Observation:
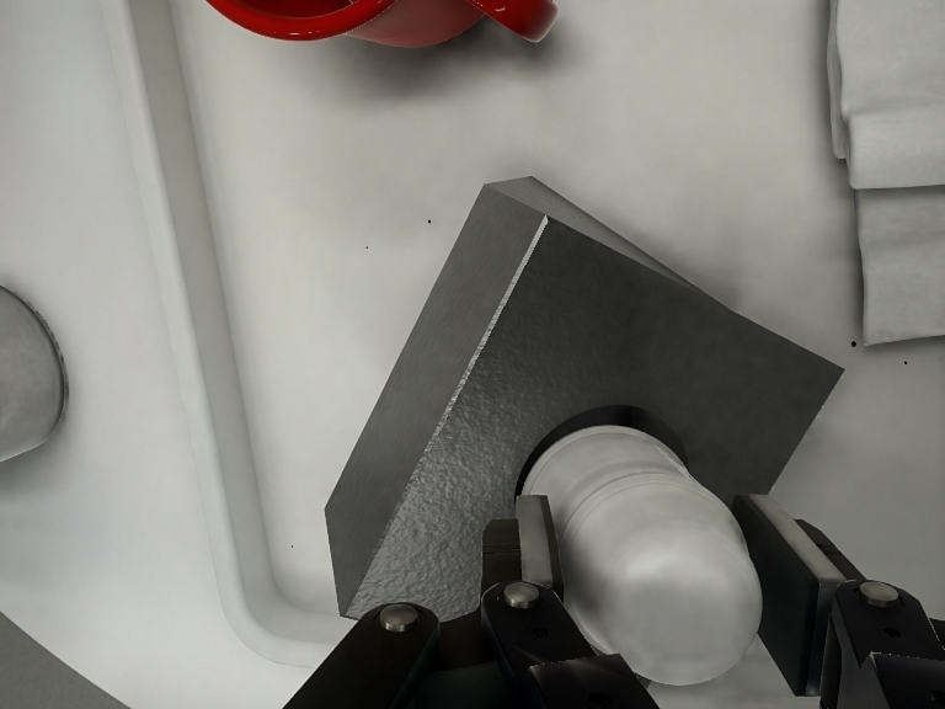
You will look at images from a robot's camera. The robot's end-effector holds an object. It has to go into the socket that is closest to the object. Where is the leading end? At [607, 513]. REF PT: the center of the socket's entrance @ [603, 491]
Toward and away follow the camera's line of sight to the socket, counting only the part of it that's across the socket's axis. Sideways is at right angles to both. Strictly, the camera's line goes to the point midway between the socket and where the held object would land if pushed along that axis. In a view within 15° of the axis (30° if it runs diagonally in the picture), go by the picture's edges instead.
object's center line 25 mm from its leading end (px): [626, 538]
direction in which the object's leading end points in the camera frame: [0.01, -0.02, 1.00]
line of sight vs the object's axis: 15.6 deg
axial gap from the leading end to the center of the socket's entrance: 9.0 mm
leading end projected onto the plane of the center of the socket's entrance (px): [594, 496]
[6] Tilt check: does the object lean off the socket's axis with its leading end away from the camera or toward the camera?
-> away
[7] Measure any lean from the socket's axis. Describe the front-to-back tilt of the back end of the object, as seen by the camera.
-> Leaning toward the camera
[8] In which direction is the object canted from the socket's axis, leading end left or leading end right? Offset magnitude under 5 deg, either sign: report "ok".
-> ok
